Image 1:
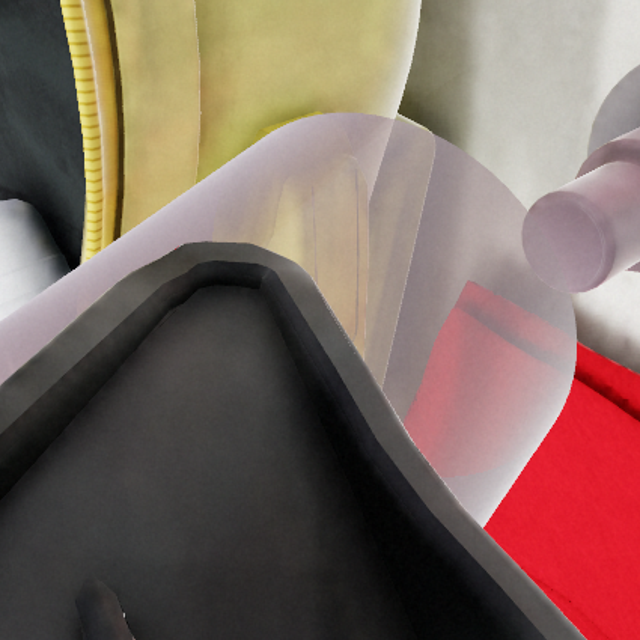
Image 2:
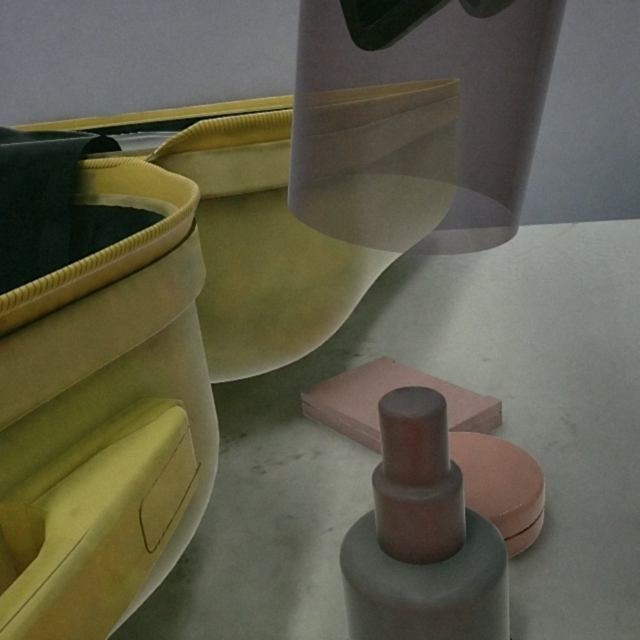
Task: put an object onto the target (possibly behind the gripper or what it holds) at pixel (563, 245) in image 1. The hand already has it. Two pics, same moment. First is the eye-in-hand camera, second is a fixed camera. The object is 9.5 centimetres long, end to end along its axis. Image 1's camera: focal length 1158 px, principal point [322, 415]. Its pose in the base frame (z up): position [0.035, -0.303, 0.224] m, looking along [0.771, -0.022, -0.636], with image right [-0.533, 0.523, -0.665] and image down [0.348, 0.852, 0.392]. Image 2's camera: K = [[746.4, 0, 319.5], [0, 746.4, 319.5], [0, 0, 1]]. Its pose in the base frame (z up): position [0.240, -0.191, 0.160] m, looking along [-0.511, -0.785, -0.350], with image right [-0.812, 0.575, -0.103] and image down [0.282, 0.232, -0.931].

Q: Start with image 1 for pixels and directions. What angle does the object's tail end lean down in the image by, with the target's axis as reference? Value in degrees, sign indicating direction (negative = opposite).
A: 12
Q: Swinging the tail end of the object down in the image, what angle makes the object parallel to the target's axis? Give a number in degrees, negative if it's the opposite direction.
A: -12
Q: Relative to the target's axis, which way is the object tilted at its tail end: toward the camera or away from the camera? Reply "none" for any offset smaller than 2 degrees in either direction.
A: toward
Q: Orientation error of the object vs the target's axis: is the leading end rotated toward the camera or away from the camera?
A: away
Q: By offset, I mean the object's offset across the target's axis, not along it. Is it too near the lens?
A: Yes
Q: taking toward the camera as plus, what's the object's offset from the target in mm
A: +3.7 mm
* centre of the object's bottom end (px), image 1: [381, 309]
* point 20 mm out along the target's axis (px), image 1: [485, 288]
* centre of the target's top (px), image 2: [411, 398]
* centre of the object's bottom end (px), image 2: [402, 208]
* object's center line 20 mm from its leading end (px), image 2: [414, 116]
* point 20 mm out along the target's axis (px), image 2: [406, 318]
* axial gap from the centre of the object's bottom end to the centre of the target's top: 43.3 mm
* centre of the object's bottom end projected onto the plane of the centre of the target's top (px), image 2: [414, 388]
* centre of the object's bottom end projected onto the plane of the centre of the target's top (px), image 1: [568, 210]
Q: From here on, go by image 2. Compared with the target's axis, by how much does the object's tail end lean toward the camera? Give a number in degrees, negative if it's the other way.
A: 7
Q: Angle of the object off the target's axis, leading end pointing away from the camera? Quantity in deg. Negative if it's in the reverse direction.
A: 7
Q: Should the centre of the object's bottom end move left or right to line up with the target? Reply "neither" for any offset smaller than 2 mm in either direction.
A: neither
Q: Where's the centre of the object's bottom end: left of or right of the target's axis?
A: right
